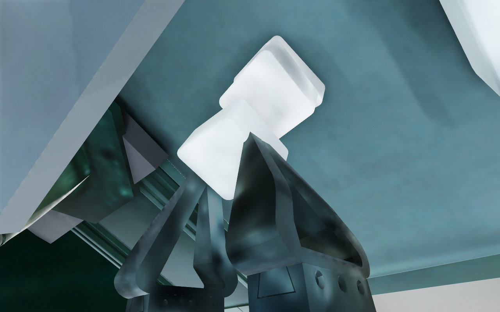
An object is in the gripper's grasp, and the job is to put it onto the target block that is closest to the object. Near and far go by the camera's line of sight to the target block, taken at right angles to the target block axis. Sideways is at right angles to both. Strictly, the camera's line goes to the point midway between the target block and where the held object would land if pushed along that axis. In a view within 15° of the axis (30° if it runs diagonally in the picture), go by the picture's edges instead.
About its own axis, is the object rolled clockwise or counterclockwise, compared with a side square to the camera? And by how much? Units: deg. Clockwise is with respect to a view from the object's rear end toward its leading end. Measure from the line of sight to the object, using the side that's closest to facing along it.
Clockwise, 24 deg
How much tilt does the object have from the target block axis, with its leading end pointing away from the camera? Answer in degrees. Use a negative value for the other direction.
-1
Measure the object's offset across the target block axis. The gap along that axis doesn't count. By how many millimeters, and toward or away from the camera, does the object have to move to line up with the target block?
23.0 mm toward the camera.
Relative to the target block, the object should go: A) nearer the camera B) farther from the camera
A
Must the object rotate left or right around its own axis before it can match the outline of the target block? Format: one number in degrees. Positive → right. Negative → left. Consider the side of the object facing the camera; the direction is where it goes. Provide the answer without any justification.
-6
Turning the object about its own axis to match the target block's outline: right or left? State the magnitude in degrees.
Left, 6 deg
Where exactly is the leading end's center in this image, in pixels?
(239, 141)
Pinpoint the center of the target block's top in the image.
(264, 105)
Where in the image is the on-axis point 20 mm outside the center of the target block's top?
(252, 123)
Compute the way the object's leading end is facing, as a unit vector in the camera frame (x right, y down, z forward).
[0.27, -0.59, 0.76]
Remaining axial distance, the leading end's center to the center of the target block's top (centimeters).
0.70 cm
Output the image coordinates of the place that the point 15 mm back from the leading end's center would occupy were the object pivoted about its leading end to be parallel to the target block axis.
(230, 157)
